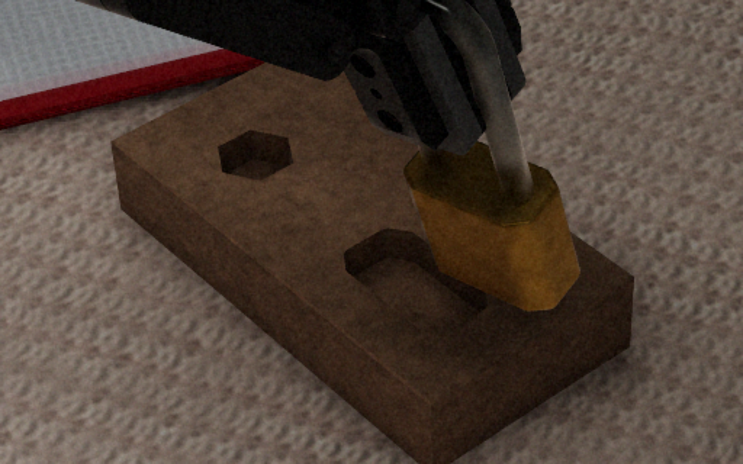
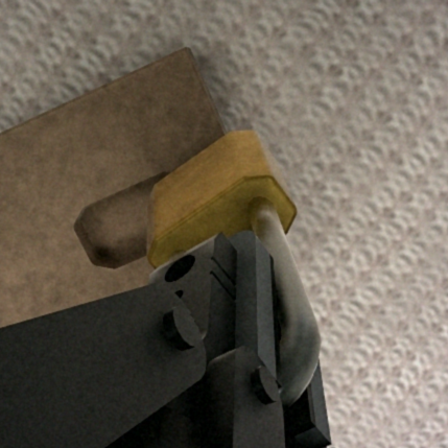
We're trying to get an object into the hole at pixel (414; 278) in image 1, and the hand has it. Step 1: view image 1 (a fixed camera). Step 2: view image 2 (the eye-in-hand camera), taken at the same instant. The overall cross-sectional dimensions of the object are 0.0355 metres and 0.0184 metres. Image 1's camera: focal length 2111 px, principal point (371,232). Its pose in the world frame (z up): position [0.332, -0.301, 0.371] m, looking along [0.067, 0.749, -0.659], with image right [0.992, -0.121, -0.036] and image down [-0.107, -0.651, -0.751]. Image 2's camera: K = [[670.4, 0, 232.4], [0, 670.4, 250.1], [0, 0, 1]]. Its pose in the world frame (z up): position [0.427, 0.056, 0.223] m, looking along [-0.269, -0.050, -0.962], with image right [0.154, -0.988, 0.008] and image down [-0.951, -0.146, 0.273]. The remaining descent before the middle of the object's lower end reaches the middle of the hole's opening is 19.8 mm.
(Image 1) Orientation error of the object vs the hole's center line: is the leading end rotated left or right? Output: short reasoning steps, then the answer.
Leading end at (505,264)
30 mm back along its center line: (480,182)
If it were straight, that would be at (506,164)
The difference has a component of 26.2 px left
At about 4.53 px/mm, that's 26.2 / 4.53 = 5.8 mm
Its rear end leans asin(5.8 / 30) = 11° that way, so its leading end points right
Answer: Right

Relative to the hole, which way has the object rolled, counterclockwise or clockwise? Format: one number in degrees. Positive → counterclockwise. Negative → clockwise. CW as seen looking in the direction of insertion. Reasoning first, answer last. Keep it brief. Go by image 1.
Across its leading end, its midline runs from (482,293) to (527,236)
Matched to the hole, that would run from (476,289) to (533,240)
So it's rolled about 12° counterclockwise
Answer: 12

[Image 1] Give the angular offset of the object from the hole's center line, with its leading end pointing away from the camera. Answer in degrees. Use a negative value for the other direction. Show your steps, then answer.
If it were straight, the object would be seen about 48° from end-on
It's seen about 39° from end-on
Its rear end leans 48 - 39 = 9° towards the camera, so its leading end points away from the camera
Answer: 9

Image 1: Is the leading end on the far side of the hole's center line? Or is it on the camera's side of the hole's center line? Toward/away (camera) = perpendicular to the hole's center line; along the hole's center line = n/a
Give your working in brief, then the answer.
Image 1: leading end at (505,264), hole at (414,278)
Image 2: leading end at (211,182), hole at (138,221)
Let g be the gap along the axis, d the offset away from image 1's camera, and s the offset to the right in image 1
s ≈ 21.5 mm
In image 1 it looks 2.6 mm out along the axis: 0.74 g + 0.68 d - 0.02 s = 2.6
In image 2 it looks 12.1 mm across the axis (right is positive): -0.98 d - 0.22 s = 12.1
Solving: g = 19.9 mm, d = -17.2 mm
Answer: Camera's side

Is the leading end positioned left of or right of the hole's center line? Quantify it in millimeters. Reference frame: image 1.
Right, 21.5 mm

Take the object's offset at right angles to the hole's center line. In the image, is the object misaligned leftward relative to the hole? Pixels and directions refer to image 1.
No
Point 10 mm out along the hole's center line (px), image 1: (413,248)
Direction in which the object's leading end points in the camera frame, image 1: [0.23, 0.62, 0.75]
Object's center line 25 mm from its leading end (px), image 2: (219,224)
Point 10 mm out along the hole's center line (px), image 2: (134,229)
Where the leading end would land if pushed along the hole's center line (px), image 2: (213,170)
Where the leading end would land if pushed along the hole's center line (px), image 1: (504,326)

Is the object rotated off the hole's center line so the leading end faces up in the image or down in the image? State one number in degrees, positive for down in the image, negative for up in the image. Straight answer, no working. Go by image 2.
-13

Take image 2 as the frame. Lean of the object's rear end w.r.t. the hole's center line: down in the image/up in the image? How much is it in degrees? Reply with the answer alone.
Down, 13 deg
